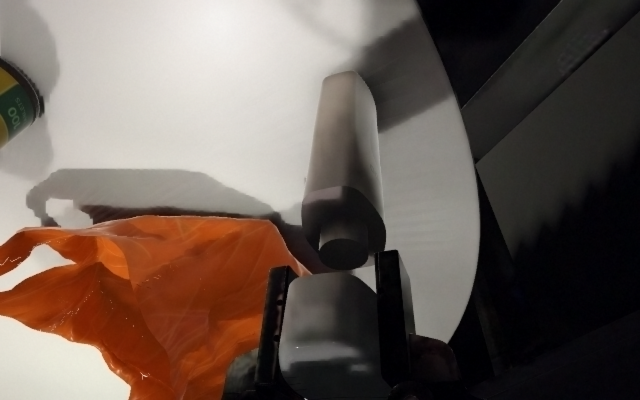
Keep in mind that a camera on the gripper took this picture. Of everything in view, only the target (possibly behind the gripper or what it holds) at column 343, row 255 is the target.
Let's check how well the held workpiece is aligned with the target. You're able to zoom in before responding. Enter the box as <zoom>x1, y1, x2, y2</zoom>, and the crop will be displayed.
<zoom>200, 140, 460, 400</zoom>
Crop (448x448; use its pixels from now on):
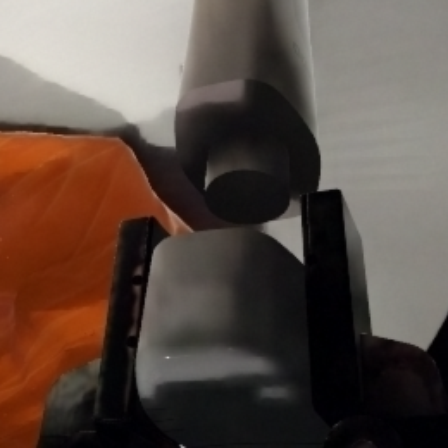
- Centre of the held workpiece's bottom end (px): (242, 302)
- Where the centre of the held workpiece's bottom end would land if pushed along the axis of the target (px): (247, 204)
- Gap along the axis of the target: 23.3 mm
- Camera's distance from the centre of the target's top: 14.2 cm
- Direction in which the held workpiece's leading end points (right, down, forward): [0.09, -0.68, 0.73]
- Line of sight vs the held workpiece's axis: 60°
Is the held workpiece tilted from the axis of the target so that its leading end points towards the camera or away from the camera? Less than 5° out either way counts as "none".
none
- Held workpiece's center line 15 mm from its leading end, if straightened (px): (238, 381)
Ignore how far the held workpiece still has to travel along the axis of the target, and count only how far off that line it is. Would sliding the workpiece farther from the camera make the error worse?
Yes
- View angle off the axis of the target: 50°
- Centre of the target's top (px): (246, 199)
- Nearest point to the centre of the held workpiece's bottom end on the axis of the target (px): (241, 297)
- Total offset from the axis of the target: 1.6 mm
